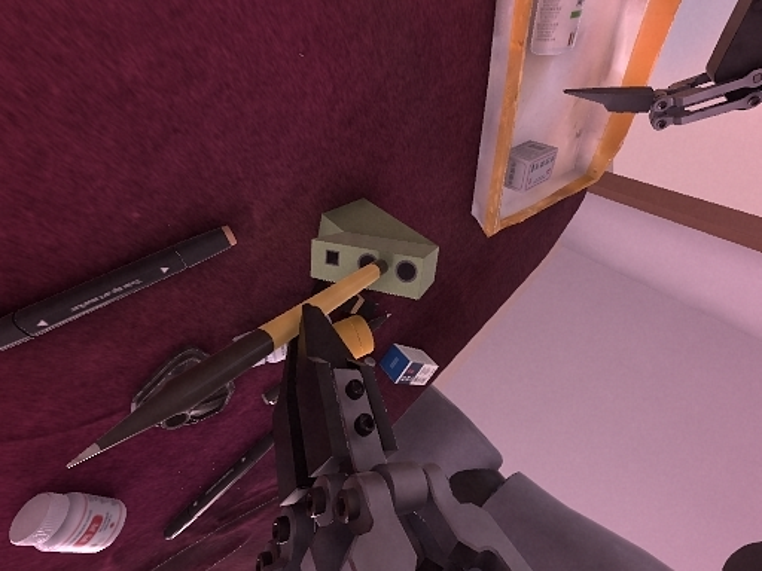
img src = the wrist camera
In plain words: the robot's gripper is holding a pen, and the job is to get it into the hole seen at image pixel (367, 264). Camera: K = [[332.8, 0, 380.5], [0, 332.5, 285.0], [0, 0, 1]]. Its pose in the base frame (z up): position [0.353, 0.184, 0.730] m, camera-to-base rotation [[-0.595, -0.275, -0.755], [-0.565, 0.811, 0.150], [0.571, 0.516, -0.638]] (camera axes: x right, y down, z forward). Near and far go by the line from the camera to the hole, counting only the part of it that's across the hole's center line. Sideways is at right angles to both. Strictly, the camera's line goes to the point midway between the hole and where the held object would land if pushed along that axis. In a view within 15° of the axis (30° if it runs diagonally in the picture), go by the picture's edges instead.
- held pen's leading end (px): (381, 266)
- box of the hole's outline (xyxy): [359, 255, 376, 273]
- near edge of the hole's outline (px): (375, 260)
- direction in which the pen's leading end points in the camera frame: [0.41, -0.31, 0.86]
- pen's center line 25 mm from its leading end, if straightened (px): (364, 276)
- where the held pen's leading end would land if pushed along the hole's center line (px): (381, 266)
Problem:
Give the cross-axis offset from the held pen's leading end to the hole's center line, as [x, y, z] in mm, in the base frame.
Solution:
[3.0, 4.0, -6.9]
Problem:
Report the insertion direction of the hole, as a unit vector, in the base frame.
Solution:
[-0.82, -0.26, -0.51]
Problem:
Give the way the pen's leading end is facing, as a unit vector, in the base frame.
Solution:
[-0.81, -0.35, -0.47]
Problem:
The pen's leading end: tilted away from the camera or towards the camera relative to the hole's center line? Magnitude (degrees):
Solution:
5° towards
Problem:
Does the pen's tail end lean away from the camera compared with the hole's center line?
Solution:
yes
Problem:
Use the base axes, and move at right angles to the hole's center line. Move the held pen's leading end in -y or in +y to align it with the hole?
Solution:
+y
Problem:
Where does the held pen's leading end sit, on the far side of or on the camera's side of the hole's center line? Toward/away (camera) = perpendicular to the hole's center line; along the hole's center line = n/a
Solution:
camera's side
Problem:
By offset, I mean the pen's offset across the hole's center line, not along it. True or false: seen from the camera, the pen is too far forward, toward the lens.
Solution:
True
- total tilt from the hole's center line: 6°
